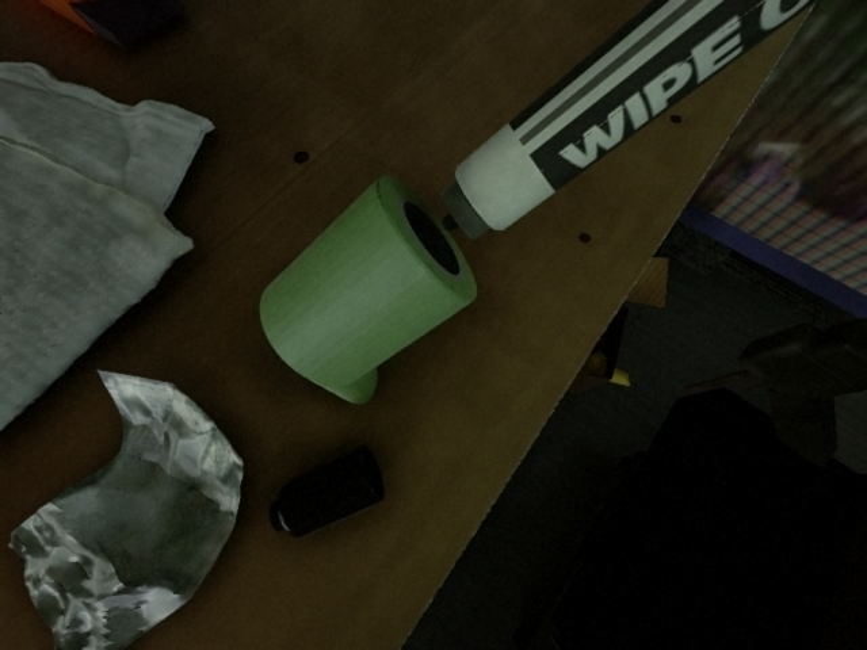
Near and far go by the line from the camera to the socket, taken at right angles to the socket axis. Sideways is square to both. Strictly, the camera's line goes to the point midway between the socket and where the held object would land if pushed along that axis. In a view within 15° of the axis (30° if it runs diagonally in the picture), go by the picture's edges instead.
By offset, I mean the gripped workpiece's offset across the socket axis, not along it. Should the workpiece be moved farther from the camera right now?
No
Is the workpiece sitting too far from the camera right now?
Yes
